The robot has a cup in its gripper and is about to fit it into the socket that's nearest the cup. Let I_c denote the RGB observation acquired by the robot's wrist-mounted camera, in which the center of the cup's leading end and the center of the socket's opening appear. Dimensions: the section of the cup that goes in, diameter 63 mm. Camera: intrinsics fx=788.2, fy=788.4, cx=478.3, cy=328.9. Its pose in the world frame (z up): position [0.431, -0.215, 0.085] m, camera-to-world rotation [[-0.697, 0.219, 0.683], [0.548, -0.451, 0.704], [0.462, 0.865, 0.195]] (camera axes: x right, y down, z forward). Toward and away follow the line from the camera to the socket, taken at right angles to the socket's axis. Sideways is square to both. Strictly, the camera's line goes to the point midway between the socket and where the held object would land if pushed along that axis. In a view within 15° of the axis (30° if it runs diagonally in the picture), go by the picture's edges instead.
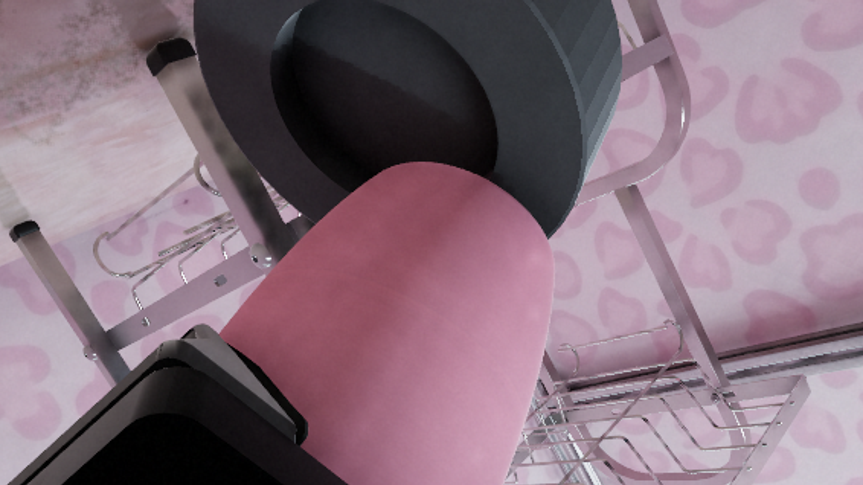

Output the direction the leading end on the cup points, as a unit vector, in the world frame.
[-0.07, 0.92, -0.38]

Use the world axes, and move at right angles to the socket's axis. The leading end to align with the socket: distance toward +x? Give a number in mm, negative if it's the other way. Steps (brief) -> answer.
Move to the right ≈ -35.1 mm, along [-0.35, 0.32, 0.88]
Move further from the camera ≈ -17.2 mm, along [0.94, 0.12, 0.33]
x: -35.1 × -0.35 + -17.2 × 0.94 = -3.9 mm
Final answer: -3.9

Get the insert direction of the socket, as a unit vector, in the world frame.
[0.00, 0.94, -0.35]

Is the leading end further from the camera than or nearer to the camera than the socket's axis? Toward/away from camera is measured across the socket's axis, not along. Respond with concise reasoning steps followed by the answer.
Leading end at (460, 236), socket at (381, 118)
Gap along the axis ≈ 3.6 mm
Pushed straight in, it lands at (465, 228)
Its miss has a component of 44.3 px further from the camera
Scale that way ≈ 2.57 px/mm
Offset = 44.3 / 2.57 = 17.2 mm
Final answer: Further

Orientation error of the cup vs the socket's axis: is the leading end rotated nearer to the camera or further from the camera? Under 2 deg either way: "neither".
Nearer

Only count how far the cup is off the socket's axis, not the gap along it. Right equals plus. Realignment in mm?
-35.1 mm

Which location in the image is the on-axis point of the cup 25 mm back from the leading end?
(424, 302)

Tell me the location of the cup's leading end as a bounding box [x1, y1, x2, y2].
[371, 159, 553, 302]

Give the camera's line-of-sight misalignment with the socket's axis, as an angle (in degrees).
45

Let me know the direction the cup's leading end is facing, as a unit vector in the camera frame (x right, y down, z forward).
[0.38, -0.76, 0.53]

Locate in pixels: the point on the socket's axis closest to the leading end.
(375, 125)

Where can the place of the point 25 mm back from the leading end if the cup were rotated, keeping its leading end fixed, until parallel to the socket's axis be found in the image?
(425, 298)
